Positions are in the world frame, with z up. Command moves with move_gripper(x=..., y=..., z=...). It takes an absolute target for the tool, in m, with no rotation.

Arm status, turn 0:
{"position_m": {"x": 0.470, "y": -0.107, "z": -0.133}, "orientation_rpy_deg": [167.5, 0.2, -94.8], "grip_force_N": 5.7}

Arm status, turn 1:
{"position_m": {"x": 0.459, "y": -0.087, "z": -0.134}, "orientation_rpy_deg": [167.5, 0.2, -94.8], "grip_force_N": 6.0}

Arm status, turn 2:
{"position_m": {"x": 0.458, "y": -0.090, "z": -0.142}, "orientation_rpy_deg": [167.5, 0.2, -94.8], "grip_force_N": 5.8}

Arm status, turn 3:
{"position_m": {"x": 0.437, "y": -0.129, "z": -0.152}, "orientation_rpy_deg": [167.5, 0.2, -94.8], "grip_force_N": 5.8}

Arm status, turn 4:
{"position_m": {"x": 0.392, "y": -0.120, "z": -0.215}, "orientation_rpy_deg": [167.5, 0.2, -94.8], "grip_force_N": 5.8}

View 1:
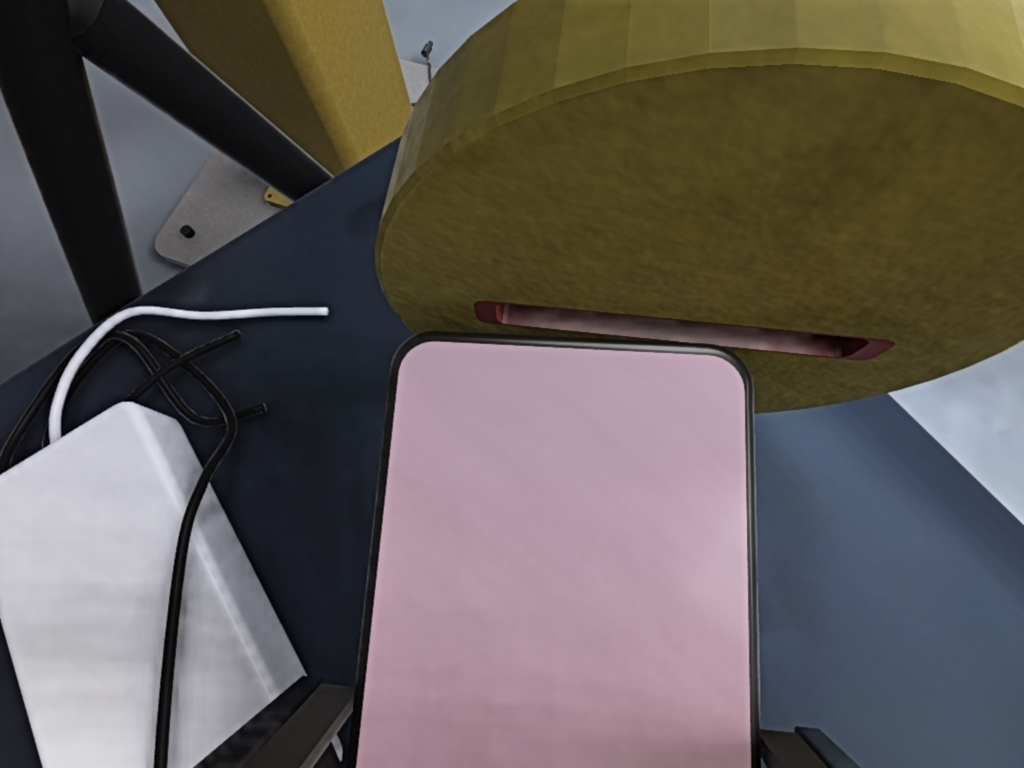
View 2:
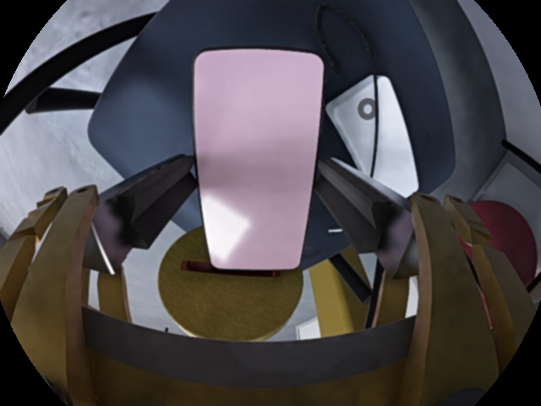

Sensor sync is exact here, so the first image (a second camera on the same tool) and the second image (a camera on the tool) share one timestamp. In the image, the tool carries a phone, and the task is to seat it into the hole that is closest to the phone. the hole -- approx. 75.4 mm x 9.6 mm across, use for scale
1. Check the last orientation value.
[167.5, 0.2, -94.8]
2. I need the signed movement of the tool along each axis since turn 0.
{"x": -0.078, "y": -0.013, "z": -0.082}
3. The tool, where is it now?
{"x": 0.392, "y": -0.120, "z": -0.215}
